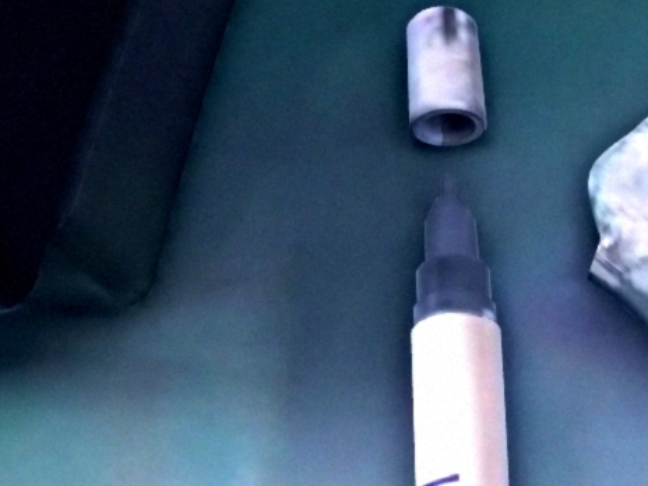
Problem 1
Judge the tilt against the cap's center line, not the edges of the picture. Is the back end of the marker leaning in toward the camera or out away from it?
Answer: toward
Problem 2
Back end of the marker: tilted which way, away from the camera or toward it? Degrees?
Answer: Toward the camera, 3°
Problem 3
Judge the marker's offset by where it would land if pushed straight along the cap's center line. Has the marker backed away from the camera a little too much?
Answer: No
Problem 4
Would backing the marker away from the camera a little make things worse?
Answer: No
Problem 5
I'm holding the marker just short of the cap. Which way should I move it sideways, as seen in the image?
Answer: Right.
